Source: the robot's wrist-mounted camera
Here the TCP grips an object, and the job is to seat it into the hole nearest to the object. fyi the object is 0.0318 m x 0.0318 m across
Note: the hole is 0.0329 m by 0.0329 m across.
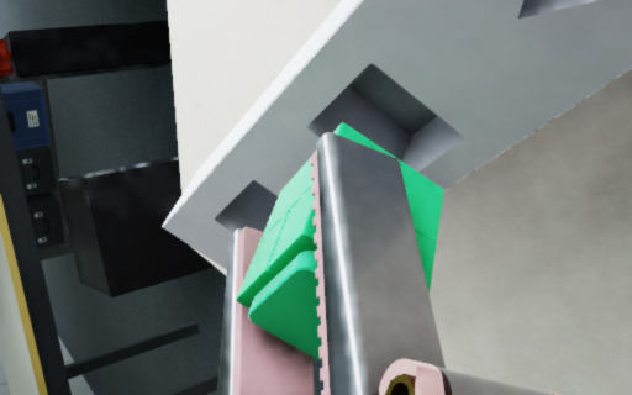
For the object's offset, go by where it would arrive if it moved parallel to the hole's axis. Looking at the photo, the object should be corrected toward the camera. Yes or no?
Yes

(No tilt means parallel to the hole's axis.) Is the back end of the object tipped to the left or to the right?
right

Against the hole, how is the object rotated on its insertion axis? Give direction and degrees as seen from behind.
Anticlockwise 3°

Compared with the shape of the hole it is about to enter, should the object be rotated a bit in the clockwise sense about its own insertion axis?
Yes

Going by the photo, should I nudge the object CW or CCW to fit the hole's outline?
Nudge it 3° CW.

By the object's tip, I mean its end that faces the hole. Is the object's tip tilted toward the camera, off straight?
No.

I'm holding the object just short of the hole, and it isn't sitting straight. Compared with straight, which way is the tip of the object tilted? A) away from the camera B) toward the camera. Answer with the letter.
A
